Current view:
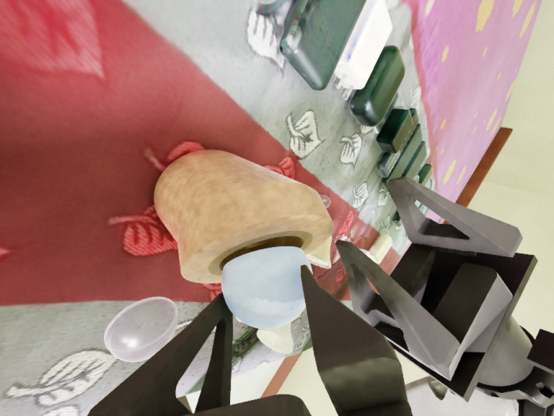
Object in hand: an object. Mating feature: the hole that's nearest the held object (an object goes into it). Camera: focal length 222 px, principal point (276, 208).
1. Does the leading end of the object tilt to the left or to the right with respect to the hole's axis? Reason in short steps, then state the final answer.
Leading end at (264, 261)
30 mm back along its center line: (273, 306)
If it were straight, that would be at (277, 305)
The difference has a component of 4.4 px to the left
At about 1.57 px/mm, that's 4.4 / 1.57 = 2.8 mm
Its tail end leans asin(2.8 / 30) = 5° that way, so its leading end points to the right
So: Right
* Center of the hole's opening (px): (263, 255)
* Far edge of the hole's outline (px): (266, 266)
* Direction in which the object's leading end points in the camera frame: [-0.22, -0.86, 0.46]
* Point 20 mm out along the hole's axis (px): (271, 283)
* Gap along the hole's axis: 4.2 mm
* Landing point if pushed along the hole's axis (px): (262, 255)
